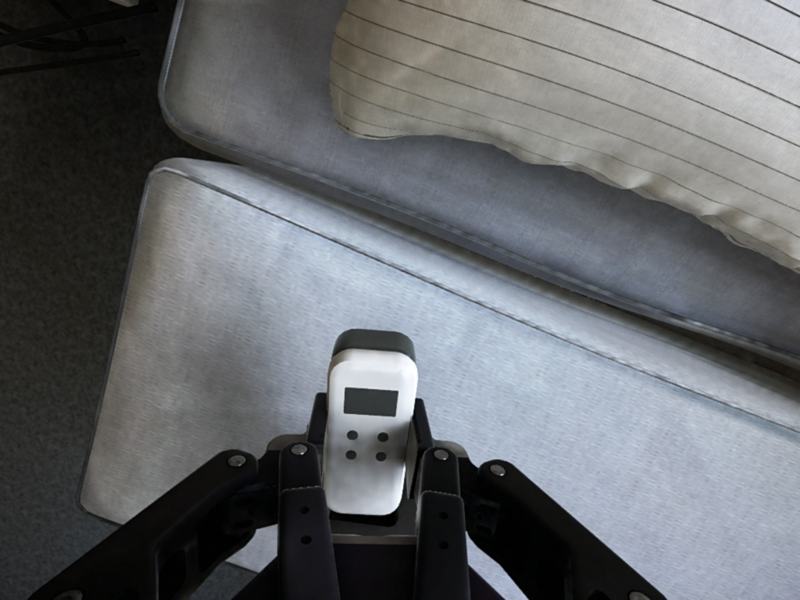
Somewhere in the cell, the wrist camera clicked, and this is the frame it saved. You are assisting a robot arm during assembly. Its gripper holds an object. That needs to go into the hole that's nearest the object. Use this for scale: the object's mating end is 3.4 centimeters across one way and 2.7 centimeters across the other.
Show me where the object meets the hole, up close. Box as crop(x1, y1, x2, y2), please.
crop(170, 240, 530, 600)
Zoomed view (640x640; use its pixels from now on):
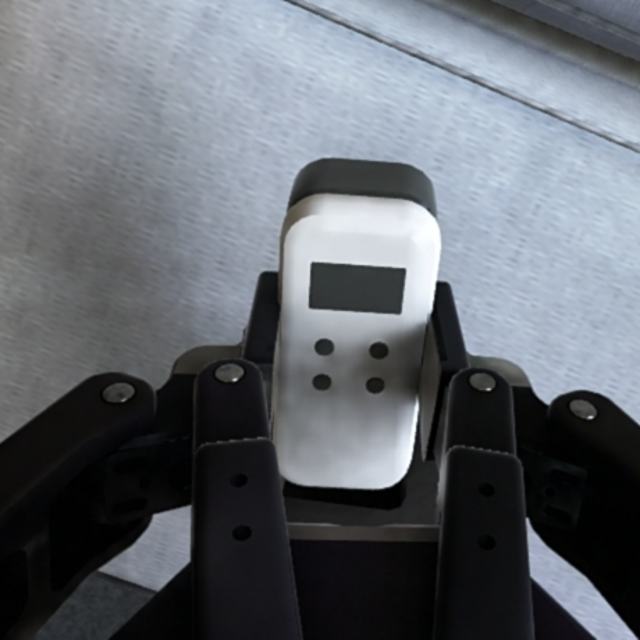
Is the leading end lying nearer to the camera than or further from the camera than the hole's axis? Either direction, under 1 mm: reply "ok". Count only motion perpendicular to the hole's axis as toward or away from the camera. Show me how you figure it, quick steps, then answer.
Leading end at (342, 449), hole at (343, 454)
Gap along the axis ≈ 6.3 mm
Pushed straight in, it lands at (341, 464)
Its miss has a component of 10.3 px nearer to the camera
Scale that way ≈ 3.36 px/mm
Offset = 10.3 / 3.36 = 3.1 mm
Answer: Nearer
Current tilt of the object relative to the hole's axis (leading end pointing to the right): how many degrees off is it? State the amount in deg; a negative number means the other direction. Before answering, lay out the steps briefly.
Leading end at (342, 449)
50 mm back along its center line: (355, 293)
If it were straight, that would be at (356, 305)
The difference has a component of 1.5 px to the left
At about 4.31 px/mm, that's 1.5 / 4.31 = 0.3 mm
Its tail end leans asin(0.3 / 50) = 0° that way
Answer: 0
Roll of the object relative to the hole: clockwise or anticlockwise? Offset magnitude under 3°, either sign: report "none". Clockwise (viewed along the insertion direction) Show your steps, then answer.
Across its leading end, its midline runs from (293, 446) to (391, 451)
Matched to the hole, that would run from (293, 443) to (391, 455)
So it's rolled about 5° anticlockwise
Answer: Anticlockwise
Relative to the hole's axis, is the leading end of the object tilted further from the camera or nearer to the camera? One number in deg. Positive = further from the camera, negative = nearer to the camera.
-5
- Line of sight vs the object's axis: 42°
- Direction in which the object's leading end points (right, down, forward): [-0.10, 0.92, 0.39]
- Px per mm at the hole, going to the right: 3.7
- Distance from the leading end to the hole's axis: 3.1 mm
